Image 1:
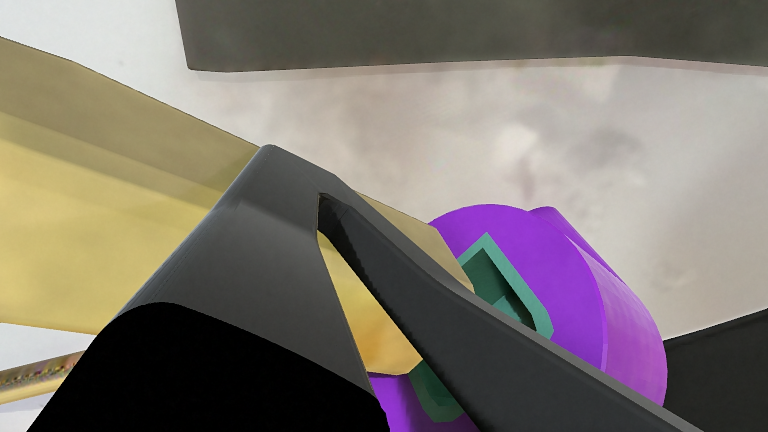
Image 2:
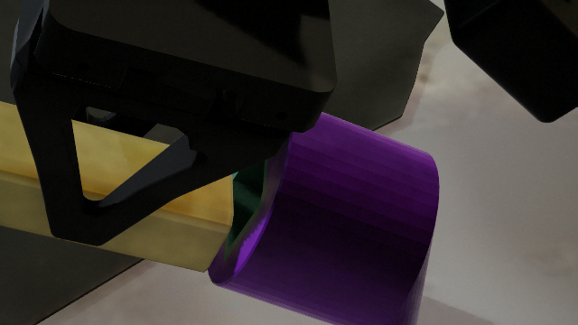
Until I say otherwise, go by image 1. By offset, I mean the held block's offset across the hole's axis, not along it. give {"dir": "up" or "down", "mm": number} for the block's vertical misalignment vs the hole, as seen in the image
{"dir": "up", "mm": 2.2}
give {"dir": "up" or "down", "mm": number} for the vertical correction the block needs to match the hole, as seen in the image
{"dir": "down", "mm": 2.2}
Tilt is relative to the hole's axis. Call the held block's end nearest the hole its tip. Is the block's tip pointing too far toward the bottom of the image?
No
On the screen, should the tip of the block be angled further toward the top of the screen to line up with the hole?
No
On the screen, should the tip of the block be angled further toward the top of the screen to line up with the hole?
No
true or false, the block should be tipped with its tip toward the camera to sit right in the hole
false
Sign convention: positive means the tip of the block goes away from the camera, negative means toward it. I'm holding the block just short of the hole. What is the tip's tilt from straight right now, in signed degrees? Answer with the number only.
-5
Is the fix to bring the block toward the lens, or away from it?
Toward the lens, 9.2 mm.
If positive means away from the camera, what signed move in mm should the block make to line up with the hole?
-9.2 mm
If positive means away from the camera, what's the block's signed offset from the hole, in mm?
+9.2 mm
